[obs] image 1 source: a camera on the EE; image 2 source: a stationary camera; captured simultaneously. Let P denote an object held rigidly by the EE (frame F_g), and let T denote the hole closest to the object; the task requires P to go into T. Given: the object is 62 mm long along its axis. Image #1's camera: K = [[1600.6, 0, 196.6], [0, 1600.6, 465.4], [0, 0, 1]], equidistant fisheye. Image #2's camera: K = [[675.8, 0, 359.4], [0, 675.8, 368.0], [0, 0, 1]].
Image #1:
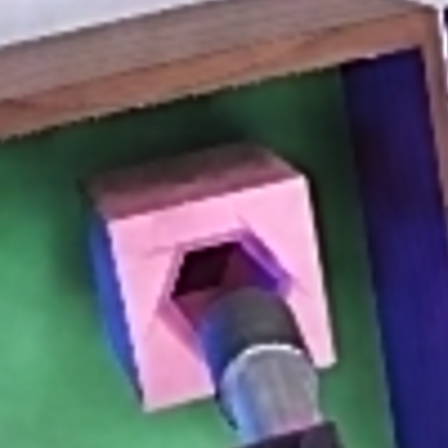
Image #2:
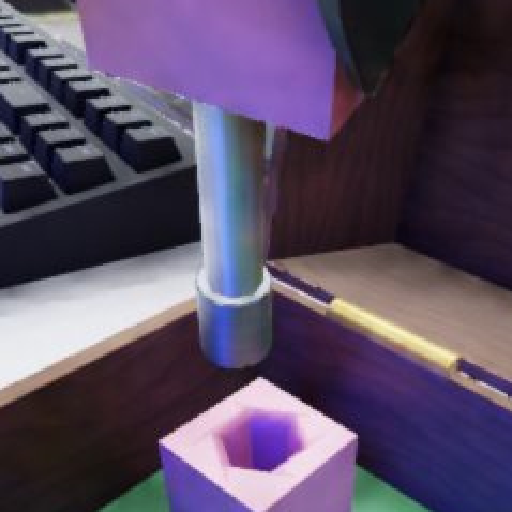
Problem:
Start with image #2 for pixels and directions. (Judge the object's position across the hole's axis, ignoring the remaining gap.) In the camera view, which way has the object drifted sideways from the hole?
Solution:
To the left

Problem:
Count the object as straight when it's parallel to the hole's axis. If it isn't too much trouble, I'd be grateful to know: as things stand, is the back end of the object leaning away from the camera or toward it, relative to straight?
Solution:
Toward

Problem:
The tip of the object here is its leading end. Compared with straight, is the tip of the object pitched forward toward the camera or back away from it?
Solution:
The tip is pitched back away from the camera.

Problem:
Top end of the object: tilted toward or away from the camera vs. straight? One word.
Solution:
toward
